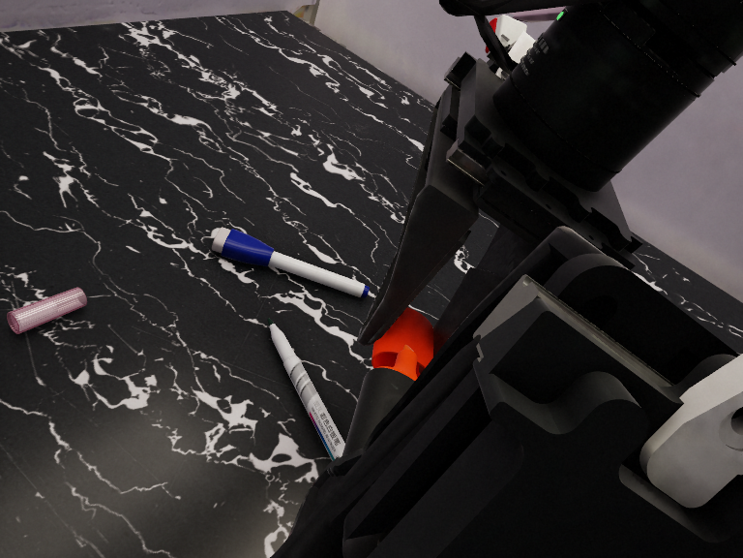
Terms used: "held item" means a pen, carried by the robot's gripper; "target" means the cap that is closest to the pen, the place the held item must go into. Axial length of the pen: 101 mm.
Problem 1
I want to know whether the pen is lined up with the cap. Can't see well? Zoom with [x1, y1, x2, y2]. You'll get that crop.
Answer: [330, 250, 510, 430]
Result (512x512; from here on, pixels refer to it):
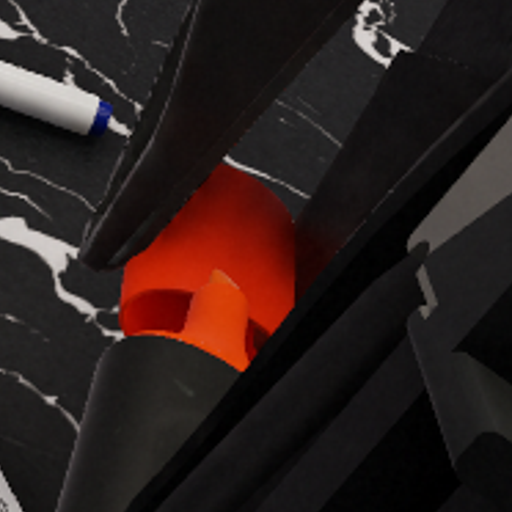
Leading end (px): (226, 276)
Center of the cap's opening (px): (204, 344)
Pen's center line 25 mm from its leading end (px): (200, 396)
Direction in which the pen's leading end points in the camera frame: [0.18, -0.50, 0.85]
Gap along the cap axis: 0.003 m
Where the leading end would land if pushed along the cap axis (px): (227, 263)
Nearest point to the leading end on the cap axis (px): (202, 358)
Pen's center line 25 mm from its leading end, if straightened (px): (210, 409)
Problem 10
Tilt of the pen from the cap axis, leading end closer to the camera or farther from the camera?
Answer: Farther
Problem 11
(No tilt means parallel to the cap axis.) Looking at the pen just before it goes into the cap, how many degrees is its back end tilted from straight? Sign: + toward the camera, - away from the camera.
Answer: +5°
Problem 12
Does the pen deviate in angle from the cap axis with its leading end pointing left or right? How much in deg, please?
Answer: Right, 3 deg
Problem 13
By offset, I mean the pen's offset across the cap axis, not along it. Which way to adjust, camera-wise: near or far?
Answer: Far.
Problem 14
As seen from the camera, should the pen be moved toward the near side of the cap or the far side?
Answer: far
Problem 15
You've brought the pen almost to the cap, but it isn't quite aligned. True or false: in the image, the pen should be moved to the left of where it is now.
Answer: True
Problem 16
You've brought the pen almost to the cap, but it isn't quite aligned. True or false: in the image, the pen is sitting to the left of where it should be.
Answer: False
